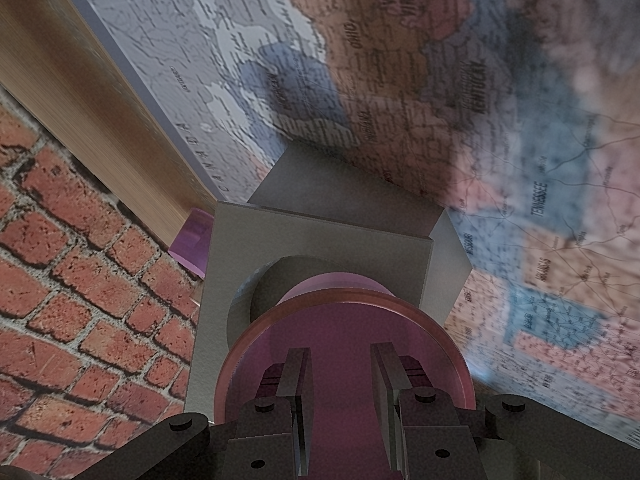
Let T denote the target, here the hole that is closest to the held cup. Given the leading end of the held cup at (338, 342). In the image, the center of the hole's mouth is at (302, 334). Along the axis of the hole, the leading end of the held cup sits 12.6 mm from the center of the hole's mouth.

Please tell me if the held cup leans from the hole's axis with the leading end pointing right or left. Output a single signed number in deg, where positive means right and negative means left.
-8.9
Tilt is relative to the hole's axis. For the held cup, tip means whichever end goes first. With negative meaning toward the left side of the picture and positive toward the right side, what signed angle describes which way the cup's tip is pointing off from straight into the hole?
-8.9°
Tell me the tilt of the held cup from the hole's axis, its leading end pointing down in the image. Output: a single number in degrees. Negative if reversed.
-6.9
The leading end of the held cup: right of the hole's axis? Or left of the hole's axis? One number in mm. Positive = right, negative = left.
16.9
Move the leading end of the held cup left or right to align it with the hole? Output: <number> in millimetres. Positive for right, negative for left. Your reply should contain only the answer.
-16.9
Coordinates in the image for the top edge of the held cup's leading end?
(339, 271)
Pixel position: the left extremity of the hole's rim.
(226, 331)
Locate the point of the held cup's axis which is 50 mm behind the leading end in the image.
(343, 411)
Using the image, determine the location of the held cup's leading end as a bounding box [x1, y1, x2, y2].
[266, 271, 411, 410]
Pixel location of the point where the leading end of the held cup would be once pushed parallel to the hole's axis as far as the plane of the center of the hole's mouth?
(342, 334)
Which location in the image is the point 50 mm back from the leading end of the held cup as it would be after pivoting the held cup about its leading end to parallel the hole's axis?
(316, 390)
